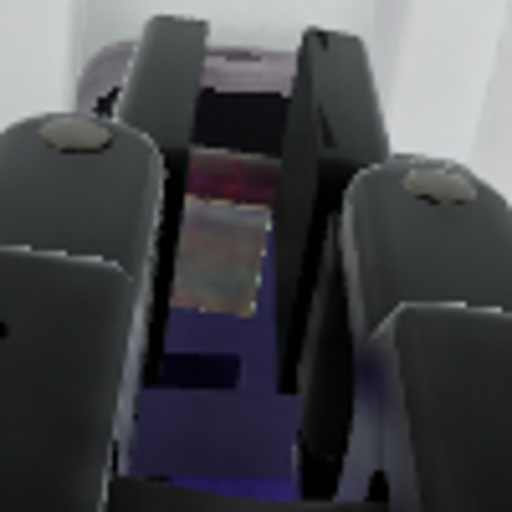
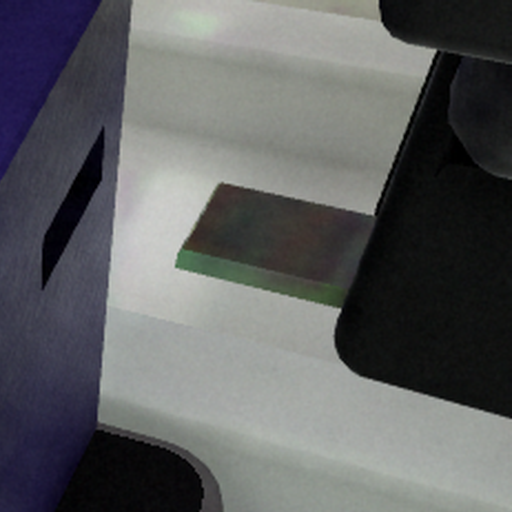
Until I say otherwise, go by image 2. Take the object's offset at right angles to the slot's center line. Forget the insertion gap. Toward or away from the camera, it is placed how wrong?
Too much toward the camera
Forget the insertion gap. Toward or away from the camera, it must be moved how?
Away from the camera
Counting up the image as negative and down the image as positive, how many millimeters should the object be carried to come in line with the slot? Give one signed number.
+1.0 mm
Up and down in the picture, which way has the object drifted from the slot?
Up
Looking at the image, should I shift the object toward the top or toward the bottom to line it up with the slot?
Shift it toward the bottom of the image.
